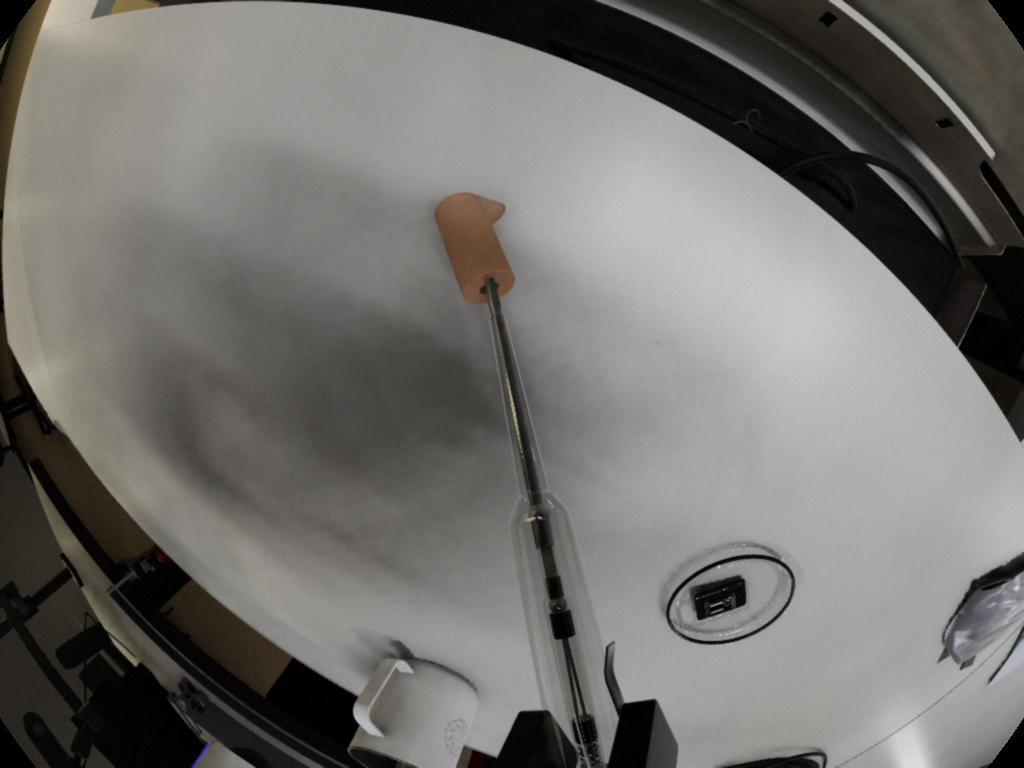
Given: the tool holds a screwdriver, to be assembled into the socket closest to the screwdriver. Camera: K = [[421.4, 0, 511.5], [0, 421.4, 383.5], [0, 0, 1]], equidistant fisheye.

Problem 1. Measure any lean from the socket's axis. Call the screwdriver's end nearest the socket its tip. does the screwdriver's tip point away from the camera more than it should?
yes

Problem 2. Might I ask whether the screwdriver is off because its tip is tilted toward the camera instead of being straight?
No

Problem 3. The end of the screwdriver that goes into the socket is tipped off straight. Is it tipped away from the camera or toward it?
away

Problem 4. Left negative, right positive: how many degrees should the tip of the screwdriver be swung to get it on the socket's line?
-7°

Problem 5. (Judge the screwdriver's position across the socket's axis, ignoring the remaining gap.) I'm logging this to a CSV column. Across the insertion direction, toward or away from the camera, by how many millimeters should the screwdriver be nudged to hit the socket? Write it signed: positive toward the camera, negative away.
-8
